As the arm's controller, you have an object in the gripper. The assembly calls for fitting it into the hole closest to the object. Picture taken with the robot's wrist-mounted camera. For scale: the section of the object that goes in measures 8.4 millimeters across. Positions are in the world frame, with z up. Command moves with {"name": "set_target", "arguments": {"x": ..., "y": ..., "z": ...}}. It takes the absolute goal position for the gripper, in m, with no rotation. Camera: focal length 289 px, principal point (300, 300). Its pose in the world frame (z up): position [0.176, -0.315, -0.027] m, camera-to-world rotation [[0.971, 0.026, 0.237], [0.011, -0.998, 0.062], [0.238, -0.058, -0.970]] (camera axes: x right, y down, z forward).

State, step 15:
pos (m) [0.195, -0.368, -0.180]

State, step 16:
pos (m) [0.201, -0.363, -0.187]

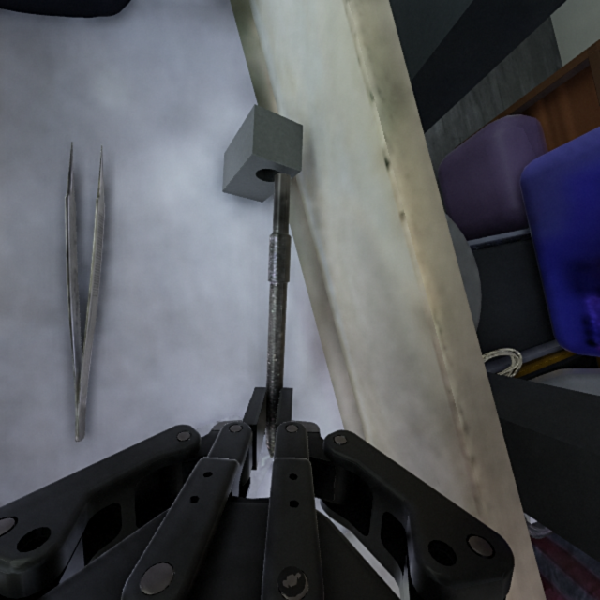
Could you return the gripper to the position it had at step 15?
{"name": "set_target", "arguments": {"x": 0.195, "y": -0.368, "z": -0.180}}

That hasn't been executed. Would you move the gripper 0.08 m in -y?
{"name": "set_target", "arguments": {"x": 0.201, "y": -0.443, "z": -0.187}}
